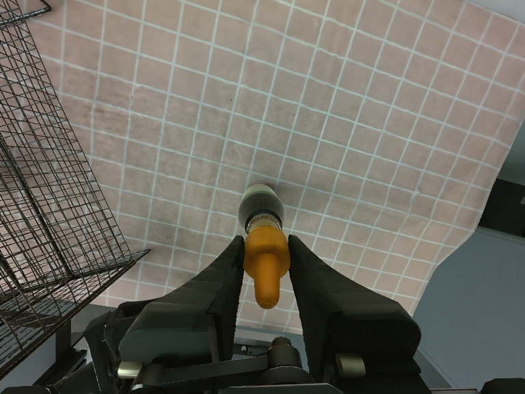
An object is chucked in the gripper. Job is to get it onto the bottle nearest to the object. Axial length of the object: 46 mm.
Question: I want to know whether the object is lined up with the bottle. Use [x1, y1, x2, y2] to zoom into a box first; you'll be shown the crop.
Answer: [220, 190, 350, 320]
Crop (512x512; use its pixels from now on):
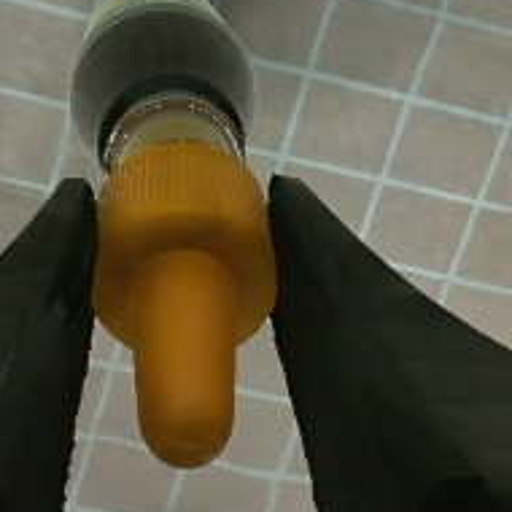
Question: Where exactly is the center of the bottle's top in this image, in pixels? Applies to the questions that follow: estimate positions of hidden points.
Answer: (180, 202)
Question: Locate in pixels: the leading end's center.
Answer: (181, 215)
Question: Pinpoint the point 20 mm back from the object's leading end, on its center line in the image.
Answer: (184, 294)
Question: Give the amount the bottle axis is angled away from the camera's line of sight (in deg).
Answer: 26
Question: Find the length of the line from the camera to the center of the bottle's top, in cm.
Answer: 12.7 cm
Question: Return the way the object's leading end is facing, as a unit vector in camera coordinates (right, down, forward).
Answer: [0.00, -0.33, 0.94]
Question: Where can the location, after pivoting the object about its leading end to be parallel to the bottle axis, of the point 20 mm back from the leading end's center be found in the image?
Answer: (190, 277)
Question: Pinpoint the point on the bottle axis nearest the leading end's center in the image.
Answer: (182, 214)
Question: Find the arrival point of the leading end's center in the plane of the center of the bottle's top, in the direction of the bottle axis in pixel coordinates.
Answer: (179, 203)
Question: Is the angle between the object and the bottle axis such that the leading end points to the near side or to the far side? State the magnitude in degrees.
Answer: 8 degrees to the near side
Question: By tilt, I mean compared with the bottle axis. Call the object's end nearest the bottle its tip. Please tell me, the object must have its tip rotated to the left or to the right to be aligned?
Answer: To the left.
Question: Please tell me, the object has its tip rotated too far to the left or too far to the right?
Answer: Too far to the right.
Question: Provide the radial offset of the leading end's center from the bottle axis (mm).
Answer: 0
